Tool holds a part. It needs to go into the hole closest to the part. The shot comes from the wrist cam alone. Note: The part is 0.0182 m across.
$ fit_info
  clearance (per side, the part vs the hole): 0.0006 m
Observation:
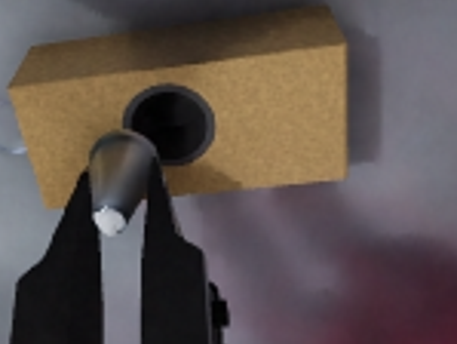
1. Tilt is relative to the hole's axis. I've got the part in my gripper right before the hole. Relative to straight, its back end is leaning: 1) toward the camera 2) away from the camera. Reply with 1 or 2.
1

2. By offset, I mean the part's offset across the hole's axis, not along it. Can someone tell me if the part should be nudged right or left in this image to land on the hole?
It should be nudged right.

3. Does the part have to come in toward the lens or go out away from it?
in

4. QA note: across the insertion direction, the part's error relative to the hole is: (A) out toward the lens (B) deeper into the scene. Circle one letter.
B
